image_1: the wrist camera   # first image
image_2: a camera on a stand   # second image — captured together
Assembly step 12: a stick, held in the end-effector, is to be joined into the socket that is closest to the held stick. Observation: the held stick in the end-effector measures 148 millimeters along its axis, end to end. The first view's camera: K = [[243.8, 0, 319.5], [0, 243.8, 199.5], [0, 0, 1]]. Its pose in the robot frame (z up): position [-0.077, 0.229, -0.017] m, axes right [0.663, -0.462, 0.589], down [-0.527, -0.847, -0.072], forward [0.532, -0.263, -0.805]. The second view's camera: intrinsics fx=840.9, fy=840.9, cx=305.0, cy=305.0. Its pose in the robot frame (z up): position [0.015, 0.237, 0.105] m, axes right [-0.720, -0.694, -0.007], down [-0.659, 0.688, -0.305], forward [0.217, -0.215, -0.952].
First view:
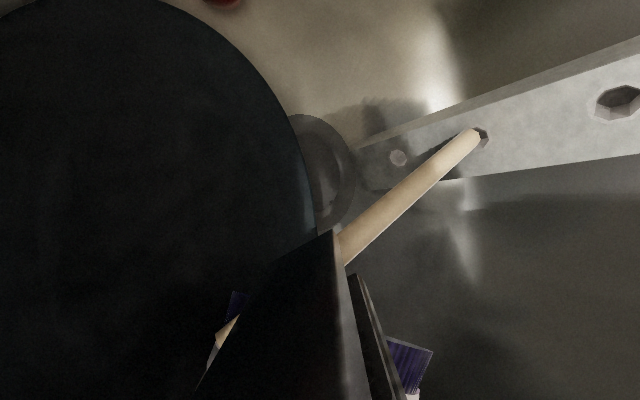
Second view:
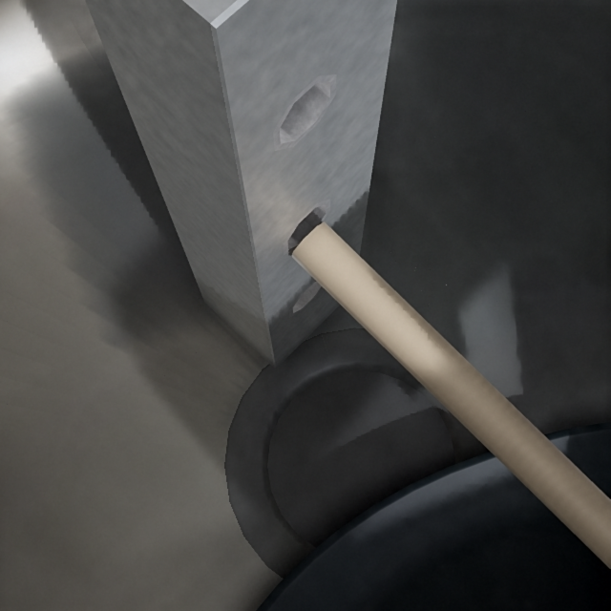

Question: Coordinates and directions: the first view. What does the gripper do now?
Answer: Tilt the stick's rear end 7° right and 5° toward the top of the picture, pivoting on its leading end. Shift the stick 2.2 mm right. Then guide it straight in.
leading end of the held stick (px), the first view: (469, 138)
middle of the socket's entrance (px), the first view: (474, 138)
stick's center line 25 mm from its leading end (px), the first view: (445, 159)
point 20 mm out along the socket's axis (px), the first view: (461, 154)
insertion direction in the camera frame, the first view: [0.66, -0.53, 0.53]
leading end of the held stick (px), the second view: (307, 239)
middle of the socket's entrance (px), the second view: (307, 226)
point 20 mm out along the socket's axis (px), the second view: (371, 284)
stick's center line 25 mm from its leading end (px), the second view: (386, 315)
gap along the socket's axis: 1.8 mm
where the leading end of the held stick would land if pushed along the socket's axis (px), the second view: (302, 234)
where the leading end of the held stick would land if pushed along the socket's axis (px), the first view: (470, 136)
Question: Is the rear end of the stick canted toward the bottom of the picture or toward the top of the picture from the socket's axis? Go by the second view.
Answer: down
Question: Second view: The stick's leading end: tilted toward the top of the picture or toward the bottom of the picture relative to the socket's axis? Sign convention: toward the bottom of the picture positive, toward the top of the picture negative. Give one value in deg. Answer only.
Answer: -3
